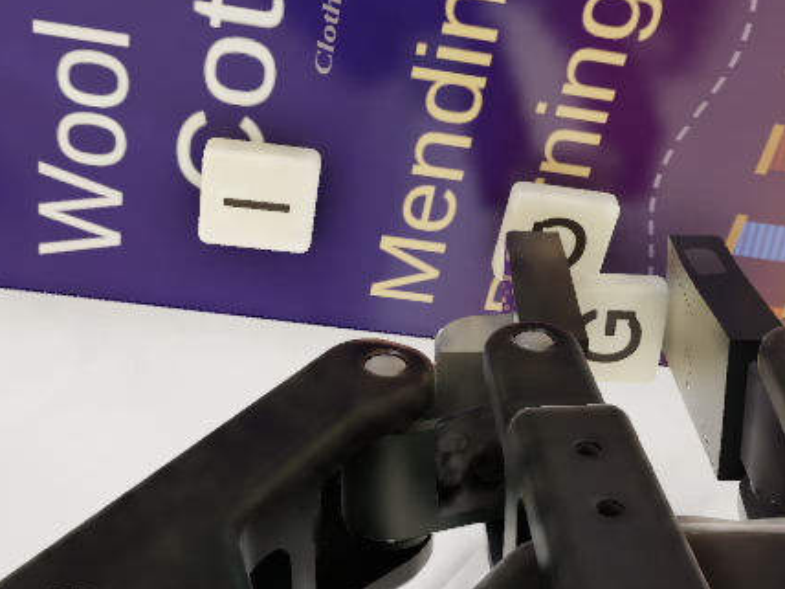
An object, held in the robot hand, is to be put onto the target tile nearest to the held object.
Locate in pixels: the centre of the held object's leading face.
[602, 322]
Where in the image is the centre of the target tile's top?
[556, 244]
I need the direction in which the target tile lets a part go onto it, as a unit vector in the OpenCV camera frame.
[-0.07, -0.53, 0.85]
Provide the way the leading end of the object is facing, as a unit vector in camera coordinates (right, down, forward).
[0.00, -0.42, 0.91]
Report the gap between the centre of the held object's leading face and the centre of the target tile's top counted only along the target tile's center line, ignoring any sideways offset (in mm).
15.2 mm
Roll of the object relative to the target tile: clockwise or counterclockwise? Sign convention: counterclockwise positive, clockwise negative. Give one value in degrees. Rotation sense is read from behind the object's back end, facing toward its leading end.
+8
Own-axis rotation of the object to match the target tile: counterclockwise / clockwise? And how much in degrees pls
clockwise, 8°
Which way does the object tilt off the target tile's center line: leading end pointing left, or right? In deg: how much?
right, 2°
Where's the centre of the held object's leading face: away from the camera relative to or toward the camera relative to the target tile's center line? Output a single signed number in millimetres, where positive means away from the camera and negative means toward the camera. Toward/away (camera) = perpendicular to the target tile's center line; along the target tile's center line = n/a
+7.1
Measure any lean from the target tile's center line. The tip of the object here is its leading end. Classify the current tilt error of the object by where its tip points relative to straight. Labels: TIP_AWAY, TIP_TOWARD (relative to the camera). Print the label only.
TIP_AWAY
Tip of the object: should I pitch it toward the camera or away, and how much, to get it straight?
Toward, 8°
